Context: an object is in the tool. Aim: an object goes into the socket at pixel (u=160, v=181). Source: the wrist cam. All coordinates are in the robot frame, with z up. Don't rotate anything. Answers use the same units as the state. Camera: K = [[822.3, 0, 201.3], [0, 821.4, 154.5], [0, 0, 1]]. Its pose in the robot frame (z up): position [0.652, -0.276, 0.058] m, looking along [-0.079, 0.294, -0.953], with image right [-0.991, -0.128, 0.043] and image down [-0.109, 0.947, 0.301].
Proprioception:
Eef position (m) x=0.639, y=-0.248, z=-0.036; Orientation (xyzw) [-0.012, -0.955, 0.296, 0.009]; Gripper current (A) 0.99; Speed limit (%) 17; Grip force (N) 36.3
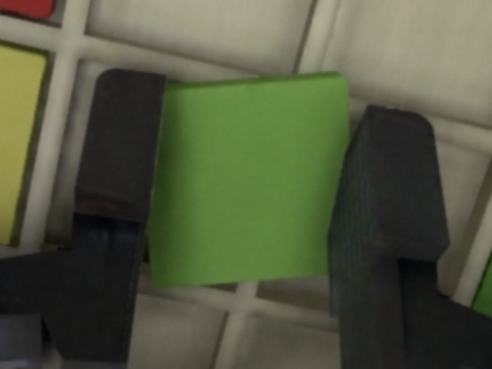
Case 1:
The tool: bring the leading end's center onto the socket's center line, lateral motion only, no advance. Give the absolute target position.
x=0.650, y=-0.246, z=-0.036
